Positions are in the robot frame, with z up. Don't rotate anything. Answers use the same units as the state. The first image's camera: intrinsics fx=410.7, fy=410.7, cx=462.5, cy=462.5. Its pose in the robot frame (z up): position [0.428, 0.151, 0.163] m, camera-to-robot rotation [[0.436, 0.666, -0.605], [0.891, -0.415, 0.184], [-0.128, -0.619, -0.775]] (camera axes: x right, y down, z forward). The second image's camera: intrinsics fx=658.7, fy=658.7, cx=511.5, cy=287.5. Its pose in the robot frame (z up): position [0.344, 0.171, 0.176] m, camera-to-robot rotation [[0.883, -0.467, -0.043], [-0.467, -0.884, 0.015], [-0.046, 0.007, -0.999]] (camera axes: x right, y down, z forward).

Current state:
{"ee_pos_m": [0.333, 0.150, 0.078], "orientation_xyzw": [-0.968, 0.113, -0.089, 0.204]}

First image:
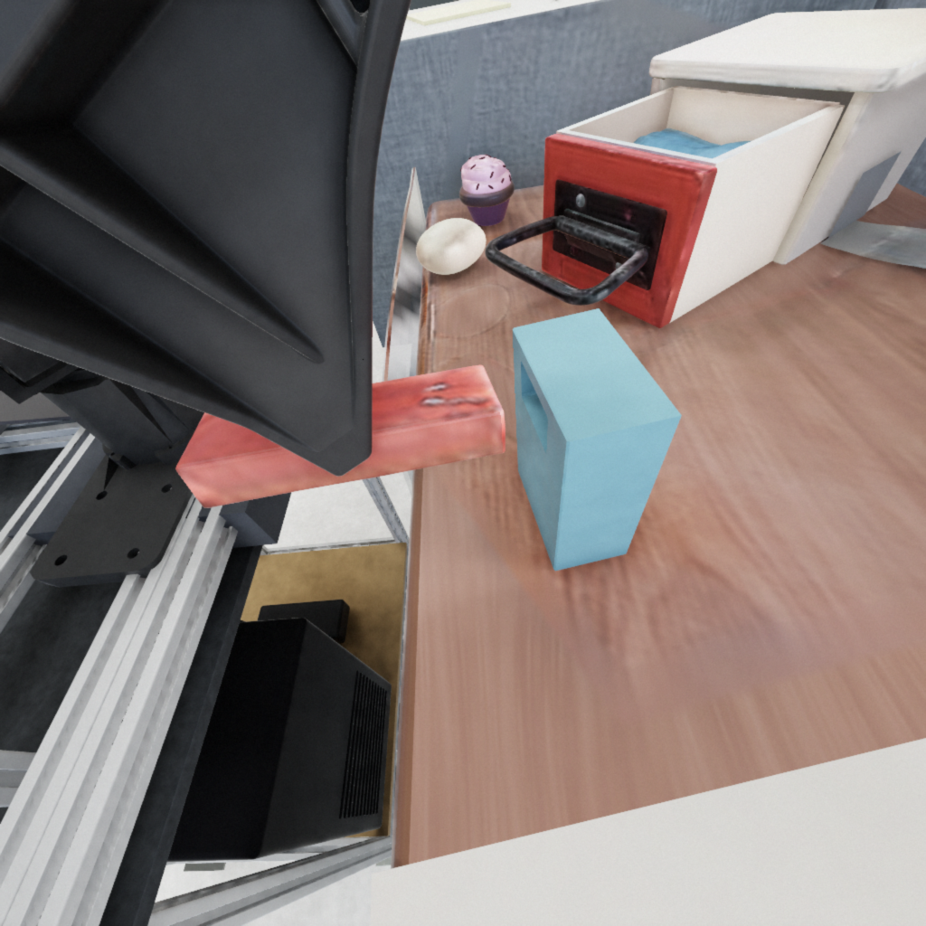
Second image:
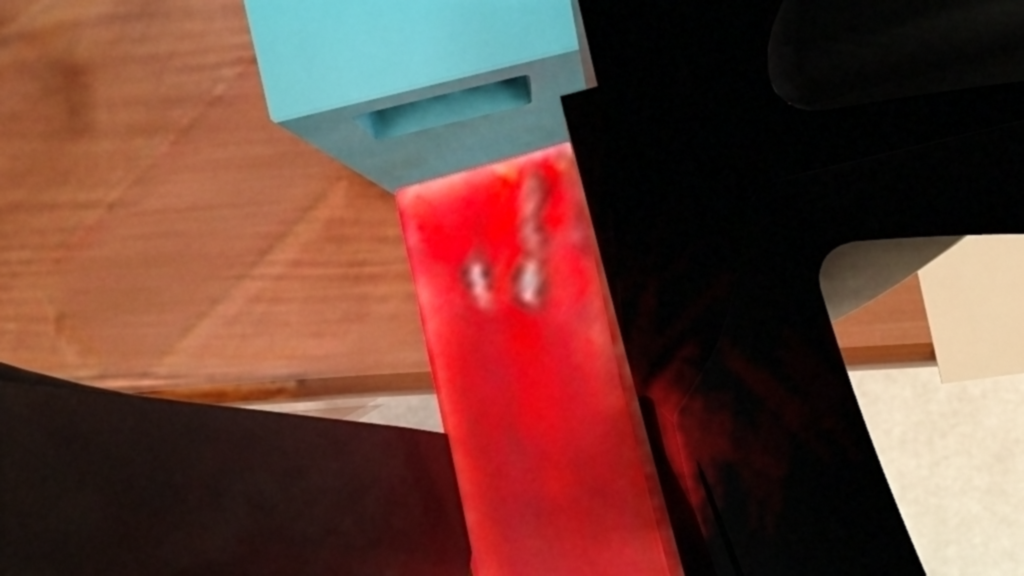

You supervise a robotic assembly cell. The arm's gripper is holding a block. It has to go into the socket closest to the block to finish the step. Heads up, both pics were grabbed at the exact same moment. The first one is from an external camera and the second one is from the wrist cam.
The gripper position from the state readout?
[0.333, 0.150, 0.078]
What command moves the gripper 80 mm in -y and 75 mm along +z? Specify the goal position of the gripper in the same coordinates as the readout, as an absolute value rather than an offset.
[0.333, 0.070, 0.153]
